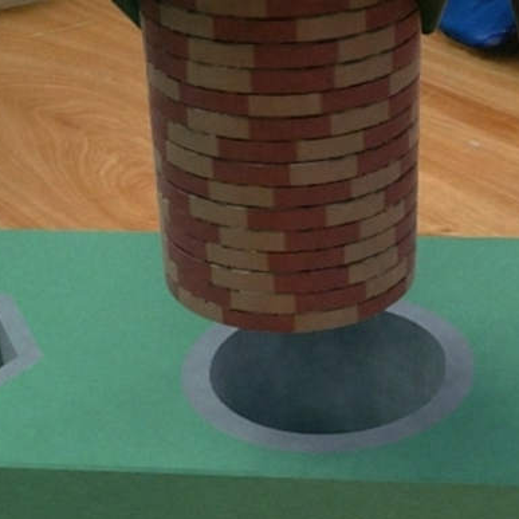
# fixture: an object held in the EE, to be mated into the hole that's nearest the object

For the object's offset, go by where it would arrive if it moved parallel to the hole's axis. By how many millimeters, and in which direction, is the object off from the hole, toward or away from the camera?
6.3 mm toward the camera
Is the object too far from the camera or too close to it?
Too close to the camera, by 6.3 mm.
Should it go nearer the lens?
No
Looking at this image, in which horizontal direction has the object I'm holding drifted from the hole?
To the left.
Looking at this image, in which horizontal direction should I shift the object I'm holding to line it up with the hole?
To the right.
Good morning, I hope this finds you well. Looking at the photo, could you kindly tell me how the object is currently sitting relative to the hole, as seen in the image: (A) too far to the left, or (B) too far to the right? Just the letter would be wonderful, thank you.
A
